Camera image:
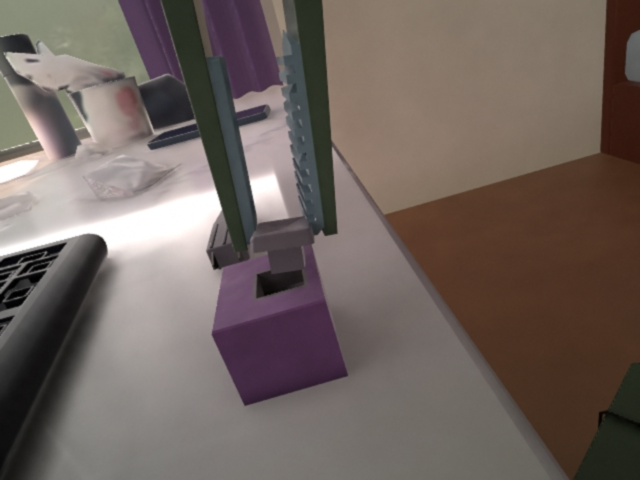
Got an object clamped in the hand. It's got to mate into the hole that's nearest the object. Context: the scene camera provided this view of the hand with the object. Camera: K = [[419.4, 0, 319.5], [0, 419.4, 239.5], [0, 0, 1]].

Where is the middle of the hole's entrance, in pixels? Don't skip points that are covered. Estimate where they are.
(279, 279)
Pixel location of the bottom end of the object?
(289, 266)
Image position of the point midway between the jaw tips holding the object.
(282, 224)
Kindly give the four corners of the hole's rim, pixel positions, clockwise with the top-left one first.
(256, 274), (300, 261), (304, 284), (256, 298)
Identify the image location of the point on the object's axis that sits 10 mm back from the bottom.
(282, 230)
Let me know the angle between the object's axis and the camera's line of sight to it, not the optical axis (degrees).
71 deg
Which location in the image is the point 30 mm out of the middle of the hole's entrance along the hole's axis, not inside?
(245, 181)
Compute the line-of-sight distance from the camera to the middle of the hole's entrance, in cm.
12.0 cm
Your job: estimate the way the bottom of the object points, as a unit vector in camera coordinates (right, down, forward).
[0.15, 0.95, 0.27]
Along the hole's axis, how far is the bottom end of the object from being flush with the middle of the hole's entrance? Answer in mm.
5.5 mm
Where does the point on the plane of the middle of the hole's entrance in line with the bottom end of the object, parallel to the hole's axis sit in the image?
(294, 282)
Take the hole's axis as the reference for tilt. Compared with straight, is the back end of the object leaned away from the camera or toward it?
Away from the camera
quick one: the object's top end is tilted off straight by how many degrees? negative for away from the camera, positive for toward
-9°
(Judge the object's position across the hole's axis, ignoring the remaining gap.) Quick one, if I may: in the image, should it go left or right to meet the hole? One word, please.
left
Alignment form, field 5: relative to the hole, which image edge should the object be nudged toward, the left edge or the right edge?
Left edge
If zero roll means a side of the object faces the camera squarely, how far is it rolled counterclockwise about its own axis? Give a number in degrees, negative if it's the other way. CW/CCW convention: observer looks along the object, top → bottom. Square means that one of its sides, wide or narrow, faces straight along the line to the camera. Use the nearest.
-6
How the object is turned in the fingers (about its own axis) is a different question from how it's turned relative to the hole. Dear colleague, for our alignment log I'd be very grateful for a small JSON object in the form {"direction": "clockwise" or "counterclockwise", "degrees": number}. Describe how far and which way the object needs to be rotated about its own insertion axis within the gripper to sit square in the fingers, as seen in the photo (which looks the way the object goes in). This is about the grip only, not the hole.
{"direction": "counterclockwise", "degrees": 7}
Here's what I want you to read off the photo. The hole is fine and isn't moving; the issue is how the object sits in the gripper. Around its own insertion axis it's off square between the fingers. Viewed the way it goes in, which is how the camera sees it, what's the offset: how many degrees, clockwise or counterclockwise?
7 degrees clockwise
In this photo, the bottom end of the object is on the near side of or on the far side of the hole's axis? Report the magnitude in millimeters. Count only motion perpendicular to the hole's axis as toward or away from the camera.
Near side, 4.8 mm
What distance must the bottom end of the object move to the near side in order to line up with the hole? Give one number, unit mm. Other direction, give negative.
-4.8
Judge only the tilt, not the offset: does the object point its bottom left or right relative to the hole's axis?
Left
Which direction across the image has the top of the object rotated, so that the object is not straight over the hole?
Right
